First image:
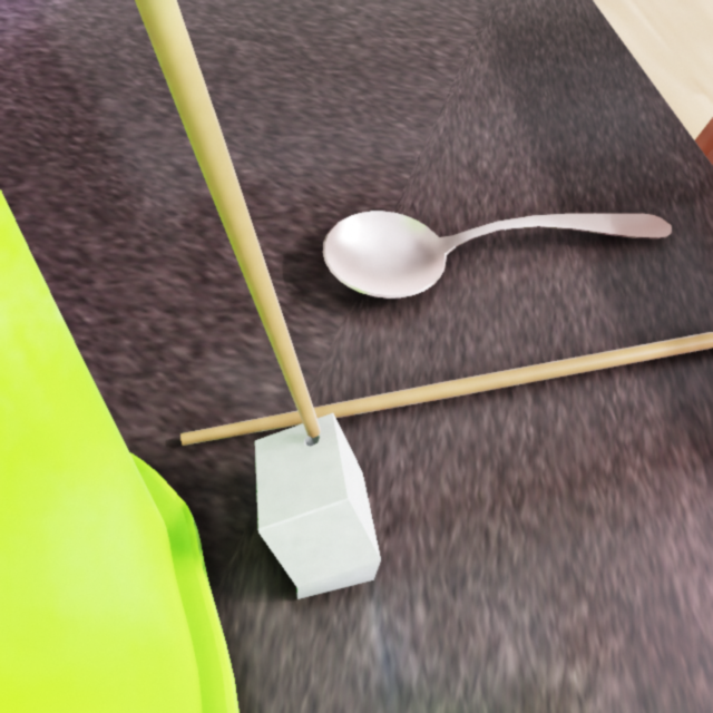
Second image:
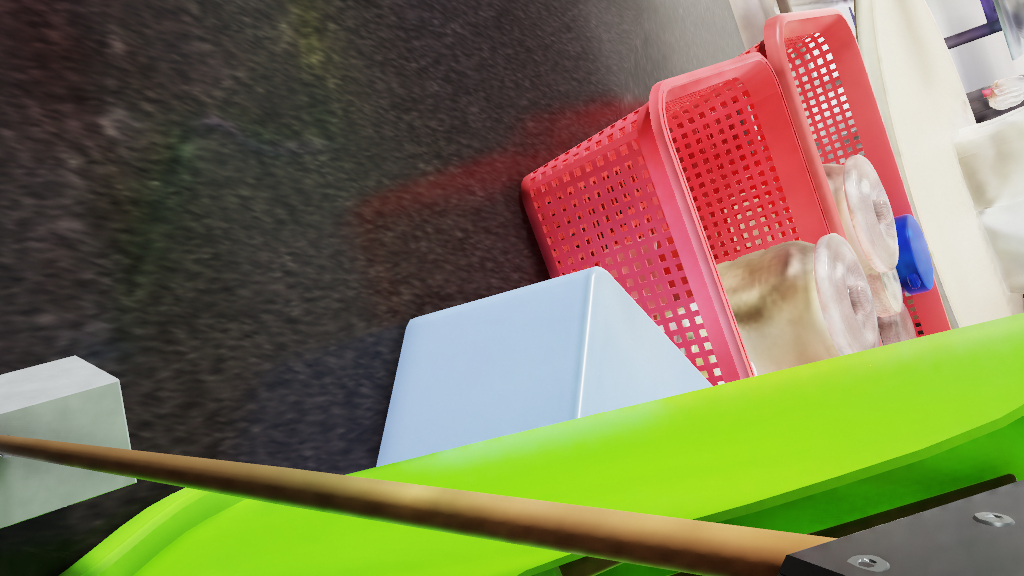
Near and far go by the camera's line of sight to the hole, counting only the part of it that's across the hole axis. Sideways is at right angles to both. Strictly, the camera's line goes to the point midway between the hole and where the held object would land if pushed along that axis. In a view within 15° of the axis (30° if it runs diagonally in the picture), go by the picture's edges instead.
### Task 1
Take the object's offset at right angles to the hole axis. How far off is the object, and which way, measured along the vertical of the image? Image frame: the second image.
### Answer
1 mm toward the top

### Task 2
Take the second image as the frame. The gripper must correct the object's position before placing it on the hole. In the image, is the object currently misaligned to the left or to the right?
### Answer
To the left

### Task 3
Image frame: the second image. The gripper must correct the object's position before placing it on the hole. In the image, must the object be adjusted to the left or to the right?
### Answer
To the right

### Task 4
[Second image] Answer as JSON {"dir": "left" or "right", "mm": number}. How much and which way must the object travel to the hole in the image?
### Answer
{"dir": "right", "mm": 1}

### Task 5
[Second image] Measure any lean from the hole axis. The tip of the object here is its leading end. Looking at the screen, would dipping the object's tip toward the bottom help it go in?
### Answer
No

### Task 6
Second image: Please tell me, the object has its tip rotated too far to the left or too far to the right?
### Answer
Too far to the left.
